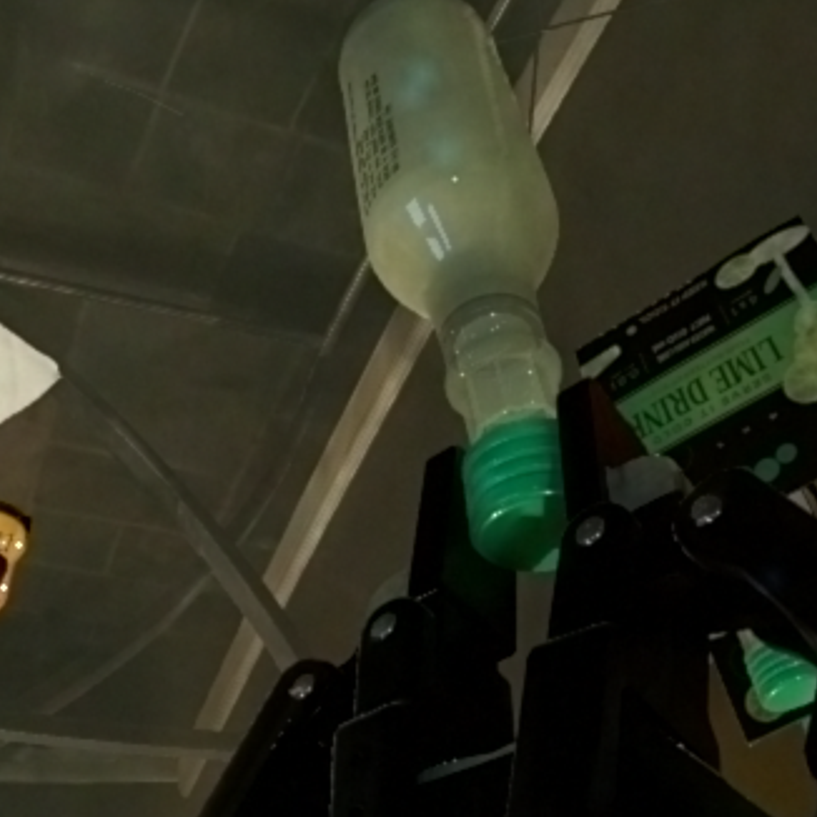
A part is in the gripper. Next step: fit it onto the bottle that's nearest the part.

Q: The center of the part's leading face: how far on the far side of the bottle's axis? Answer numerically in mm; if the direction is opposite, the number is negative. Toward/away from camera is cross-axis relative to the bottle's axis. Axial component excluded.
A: -11.0

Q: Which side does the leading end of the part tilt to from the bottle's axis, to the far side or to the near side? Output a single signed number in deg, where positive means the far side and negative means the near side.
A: 0

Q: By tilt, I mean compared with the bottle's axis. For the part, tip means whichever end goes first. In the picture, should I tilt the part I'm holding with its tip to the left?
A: Yes

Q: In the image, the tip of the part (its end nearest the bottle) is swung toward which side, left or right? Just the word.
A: right
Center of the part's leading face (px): (530,459)
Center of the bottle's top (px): (520,436)
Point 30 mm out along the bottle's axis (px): (554,557)
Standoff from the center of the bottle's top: 14.8 mm
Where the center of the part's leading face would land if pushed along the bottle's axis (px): (514,401)
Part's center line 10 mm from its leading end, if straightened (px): (543,501)
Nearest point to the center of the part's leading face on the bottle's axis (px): (536,494)
